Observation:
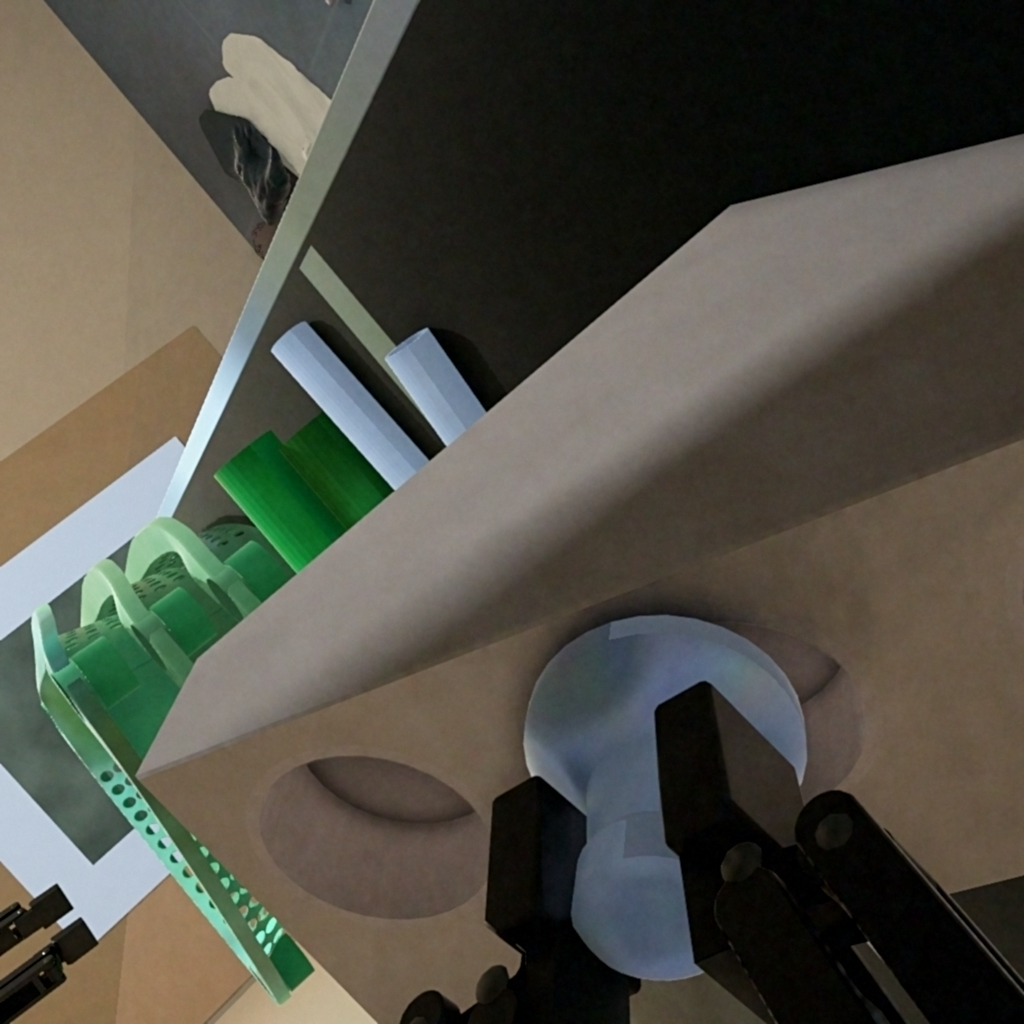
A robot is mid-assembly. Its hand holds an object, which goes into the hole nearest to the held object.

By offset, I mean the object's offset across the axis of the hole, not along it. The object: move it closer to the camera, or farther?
Farther
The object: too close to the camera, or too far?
Too close
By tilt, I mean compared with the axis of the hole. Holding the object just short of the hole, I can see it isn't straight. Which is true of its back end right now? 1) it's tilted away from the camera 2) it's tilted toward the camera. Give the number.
2
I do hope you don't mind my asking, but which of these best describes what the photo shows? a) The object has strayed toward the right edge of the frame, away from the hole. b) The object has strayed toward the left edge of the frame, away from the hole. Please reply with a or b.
b
